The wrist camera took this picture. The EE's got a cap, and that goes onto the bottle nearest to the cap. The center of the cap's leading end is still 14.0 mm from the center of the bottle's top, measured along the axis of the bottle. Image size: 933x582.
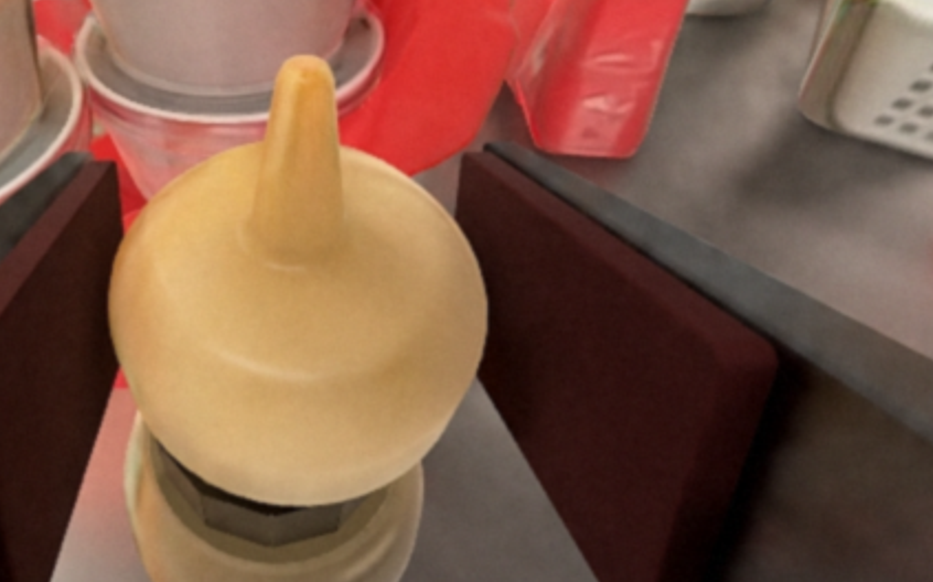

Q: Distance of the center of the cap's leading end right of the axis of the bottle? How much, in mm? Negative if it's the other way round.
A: 2.3

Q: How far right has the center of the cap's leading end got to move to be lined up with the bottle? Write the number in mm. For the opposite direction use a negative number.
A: -2.3

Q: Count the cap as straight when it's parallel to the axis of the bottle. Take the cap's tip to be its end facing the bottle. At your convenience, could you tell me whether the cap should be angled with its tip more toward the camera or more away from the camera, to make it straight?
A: Toward
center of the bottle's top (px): (272, 381)
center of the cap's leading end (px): (290, 331)
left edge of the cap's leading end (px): (128, 325)
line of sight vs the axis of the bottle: 29°
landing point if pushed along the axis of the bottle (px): (288, 385)
